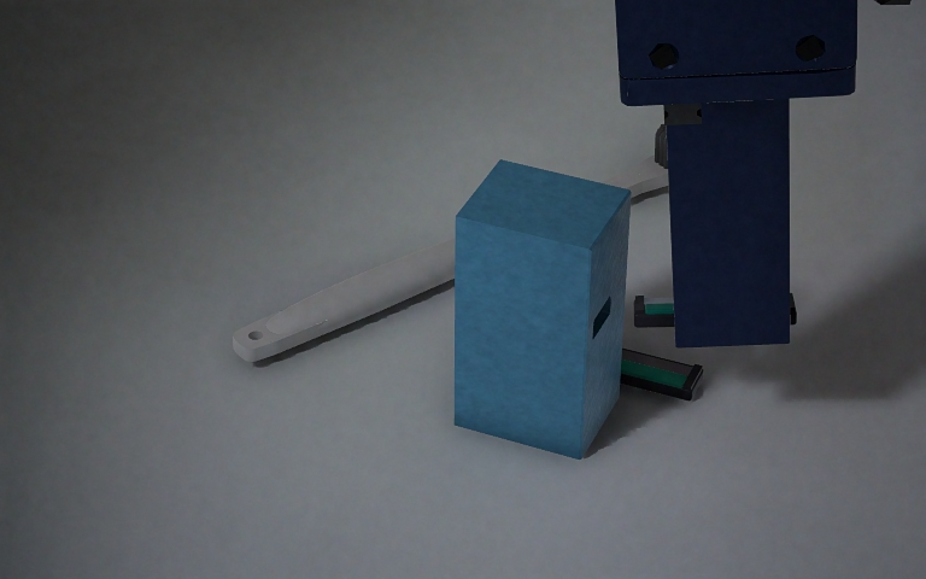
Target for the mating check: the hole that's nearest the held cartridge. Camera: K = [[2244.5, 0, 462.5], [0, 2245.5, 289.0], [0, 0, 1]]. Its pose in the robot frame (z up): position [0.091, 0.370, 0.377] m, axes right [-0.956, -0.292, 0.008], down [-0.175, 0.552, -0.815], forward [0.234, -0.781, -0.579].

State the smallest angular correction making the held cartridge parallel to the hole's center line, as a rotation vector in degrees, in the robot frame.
[0, -4, -20]

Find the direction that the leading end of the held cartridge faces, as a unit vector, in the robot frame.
[0.97, 0.24, -0.07]
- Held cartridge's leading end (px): [633, 311]
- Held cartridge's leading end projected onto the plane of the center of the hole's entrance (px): [608, 305]
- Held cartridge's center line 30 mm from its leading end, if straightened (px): [753, 342]
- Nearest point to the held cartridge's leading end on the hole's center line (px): [627, 323]
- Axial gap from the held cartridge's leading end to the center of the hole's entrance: 6.5 mm

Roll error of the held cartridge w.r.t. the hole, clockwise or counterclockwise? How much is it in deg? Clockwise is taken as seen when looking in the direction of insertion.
Clockwise, 15°
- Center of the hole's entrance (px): [601, 317]

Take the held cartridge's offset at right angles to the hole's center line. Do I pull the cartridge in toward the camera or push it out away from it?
Pull it in toward the camera, 2.9 mm.

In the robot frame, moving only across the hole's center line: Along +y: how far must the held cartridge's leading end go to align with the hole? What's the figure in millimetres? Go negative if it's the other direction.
+4.2

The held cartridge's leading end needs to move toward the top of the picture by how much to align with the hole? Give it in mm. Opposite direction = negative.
-3.1

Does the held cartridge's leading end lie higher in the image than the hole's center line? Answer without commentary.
Yes

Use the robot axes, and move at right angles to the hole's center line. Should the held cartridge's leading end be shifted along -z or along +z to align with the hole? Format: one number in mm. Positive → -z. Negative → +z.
+0.7

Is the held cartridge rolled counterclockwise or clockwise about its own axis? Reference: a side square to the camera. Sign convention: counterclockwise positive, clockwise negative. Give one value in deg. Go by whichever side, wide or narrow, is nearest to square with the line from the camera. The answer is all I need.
+21

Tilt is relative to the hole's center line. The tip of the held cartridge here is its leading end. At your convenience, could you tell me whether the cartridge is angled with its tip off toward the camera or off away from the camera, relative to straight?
Toward

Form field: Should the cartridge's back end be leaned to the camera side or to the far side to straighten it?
The back end should be leaned 14° to the camera side.

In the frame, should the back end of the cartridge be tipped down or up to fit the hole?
down

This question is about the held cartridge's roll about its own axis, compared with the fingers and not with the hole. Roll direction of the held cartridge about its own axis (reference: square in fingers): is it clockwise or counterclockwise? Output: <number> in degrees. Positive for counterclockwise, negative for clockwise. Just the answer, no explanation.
-14
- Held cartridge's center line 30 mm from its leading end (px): [759, 309]
